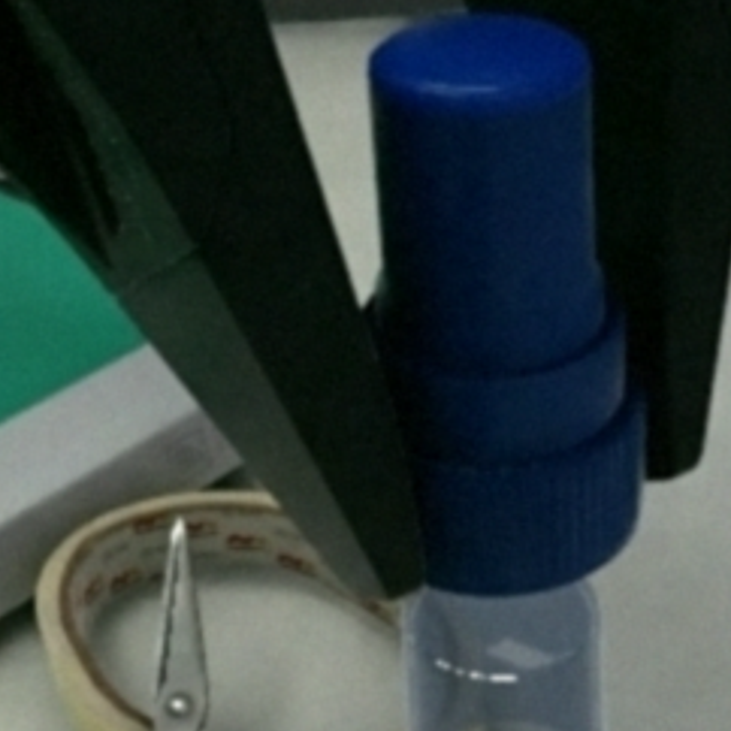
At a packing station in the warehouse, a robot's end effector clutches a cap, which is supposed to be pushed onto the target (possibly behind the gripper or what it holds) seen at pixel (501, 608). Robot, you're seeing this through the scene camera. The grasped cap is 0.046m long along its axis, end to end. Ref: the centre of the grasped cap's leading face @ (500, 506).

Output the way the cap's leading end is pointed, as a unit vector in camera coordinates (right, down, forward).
[0.02, 0.76, 0.65]
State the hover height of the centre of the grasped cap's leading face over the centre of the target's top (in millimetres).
11
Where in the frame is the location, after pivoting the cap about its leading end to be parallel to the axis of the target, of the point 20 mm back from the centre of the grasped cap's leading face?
(492, 331)
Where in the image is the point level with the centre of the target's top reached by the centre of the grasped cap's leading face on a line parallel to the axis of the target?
(503, 586)
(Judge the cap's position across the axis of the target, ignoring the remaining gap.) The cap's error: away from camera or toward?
Away from the camera.
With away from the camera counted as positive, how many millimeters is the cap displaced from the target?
3 mm
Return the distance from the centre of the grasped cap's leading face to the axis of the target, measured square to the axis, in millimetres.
3
